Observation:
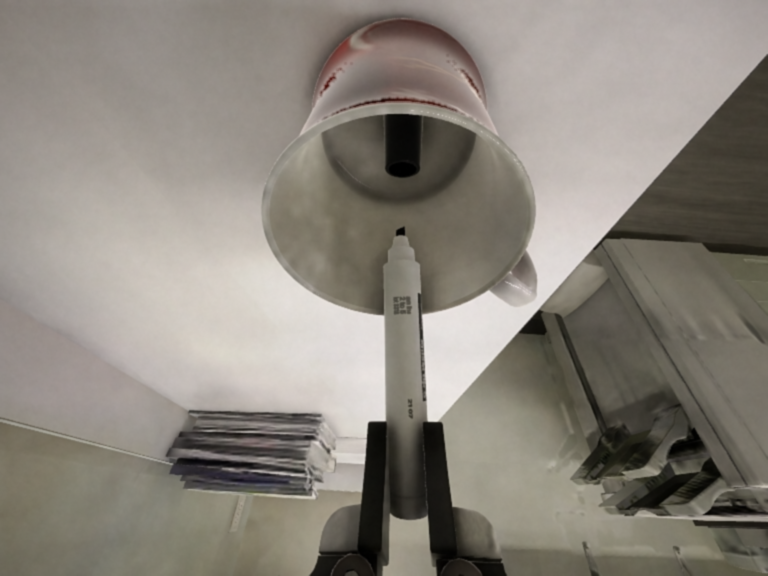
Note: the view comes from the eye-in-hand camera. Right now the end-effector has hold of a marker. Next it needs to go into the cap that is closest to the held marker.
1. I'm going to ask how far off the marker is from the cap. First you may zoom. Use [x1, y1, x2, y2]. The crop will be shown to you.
[320, 130, 490, 300]
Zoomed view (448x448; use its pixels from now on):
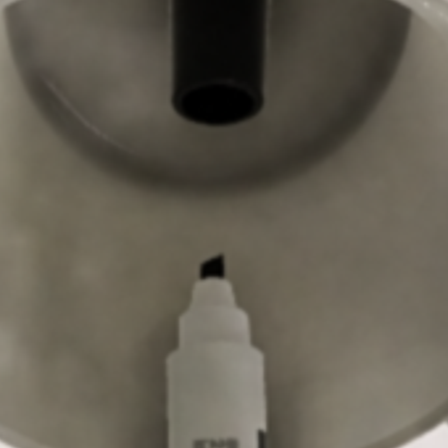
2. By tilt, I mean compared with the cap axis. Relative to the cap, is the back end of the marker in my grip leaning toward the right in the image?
Yes
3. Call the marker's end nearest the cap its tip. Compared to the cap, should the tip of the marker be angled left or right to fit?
Right.
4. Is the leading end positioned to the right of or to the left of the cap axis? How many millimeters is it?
0.2 mm right
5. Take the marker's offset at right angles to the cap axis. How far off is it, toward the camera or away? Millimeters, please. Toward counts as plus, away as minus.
-3.9 mm
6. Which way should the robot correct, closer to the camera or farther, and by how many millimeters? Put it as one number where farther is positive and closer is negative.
-3.9 mm
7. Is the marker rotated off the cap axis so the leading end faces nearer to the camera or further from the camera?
Further
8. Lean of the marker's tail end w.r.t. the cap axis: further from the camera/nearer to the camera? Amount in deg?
9° nearer
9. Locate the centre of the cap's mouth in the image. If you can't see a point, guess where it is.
(217, 103)
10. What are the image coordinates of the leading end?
(214, 256)
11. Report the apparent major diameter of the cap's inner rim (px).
74
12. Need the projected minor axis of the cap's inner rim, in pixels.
38
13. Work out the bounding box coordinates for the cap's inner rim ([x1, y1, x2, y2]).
[180, 83, 254, 122]
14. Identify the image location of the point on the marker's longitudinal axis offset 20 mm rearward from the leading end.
(217, 361)
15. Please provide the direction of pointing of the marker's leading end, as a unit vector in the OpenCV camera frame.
[-0.01, -0.96, 0.27]
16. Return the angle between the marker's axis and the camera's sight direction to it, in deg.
63
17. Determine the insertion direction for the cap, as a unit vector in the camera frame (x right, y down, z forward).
[0.03, -0.99, 0.12]
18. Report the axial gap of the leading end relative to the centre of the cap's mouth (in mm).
27.1
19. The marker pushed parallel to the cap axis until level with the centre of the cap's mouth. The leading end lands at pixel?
(218, 114)
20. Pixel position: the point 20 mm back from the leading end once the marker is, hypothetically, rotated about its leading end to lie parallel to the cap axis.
(211, 365)
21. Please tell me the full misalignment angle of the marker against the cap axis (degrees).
9
